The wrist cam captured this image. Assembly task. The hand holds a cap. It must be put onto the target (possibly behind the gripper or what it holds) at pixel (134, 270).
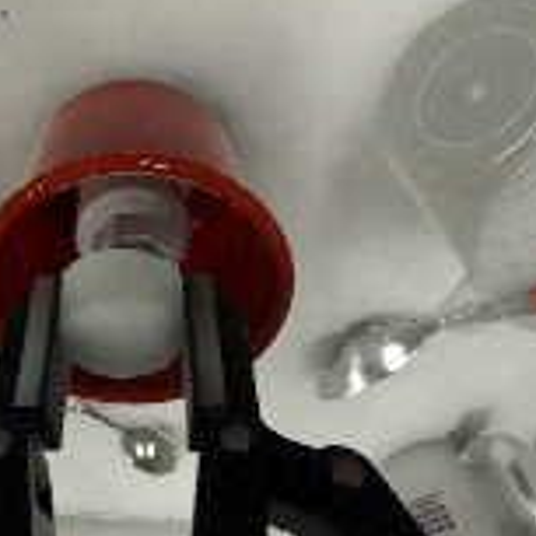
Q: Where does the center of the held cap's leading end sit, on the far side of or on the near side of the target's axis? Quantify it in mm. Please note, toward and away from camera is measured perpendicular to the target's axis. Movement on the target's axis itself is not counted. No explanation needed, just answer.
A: 10.8 mm to the near side
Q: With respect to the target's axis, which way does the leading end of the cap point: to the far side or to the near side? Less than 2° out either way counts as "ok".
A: near side
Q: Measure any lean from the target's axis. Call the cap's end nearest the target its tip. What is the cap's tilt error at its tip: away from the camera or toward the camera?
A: The tip is off by 11° toward the camera.
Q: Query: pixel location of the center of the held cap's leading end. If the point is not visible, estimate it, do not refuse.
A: (122, 293)
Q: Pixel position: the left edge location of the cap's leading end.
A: (58, 292)
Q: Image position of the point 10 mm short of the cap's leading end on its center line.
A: (121, 326)
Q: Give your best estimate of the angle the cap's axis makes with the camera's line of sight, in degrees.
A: 51
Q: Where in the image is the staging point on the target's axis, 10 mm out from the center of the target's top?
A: (134, 292)
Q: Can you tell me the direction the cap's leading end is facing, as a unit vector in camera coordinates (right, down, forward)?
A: [0.01, -0.77, 0.64]
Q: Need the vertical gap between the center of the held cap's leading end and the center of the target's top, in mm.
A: 23.5
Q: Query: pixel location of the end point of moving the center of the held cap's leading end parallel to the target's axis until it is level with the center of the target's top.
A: (123, 240)
